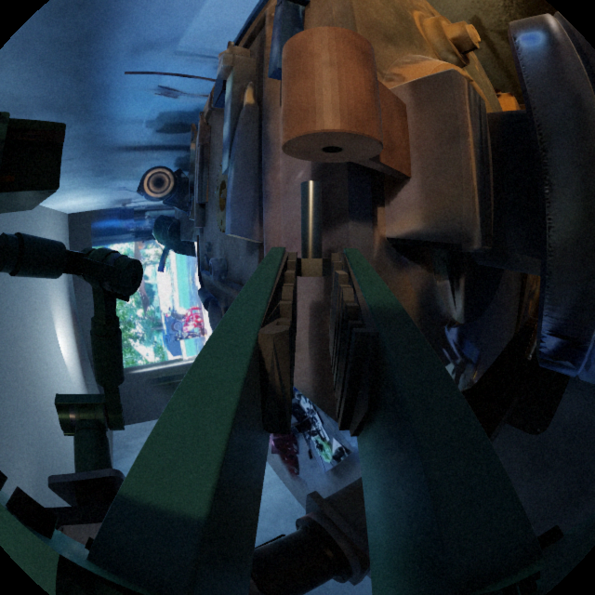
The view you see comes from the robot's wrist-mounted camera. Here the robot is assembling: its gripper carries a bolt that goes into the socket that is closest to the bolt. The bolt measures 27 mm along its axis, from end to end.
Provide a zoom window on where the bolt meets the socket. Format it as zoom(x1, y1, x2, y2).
zoom(220, 120, 420, 320)
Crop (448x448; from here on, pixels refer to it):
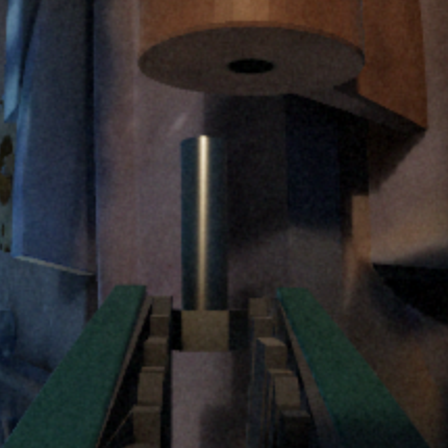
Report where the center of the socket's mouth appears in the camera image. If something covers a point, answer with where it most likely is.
(251, 66)
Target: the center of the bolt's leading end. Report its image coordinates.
(203, 142)
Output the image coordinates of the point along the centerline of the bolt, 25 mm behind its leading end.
(205, 332)
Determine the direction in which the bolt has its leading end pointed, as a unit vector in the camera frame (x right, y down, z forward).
[-0.01, -0.98, -0.19]
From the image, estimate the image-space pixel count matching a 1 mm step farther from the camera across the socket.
2.2
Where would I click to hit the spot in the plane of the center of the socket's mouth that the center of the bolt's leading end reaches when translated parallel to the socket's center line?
(202, 55)
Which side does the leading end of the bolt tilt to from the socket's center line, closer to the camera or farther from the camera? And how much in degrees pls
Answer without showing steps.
farther, 3°
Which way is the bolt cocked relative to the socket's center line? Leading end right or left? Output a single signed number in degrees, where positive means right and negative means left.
-1
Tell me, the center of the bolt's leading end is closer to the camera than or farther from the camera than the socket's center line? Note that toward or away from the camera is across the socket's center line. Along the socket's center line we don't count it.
closer
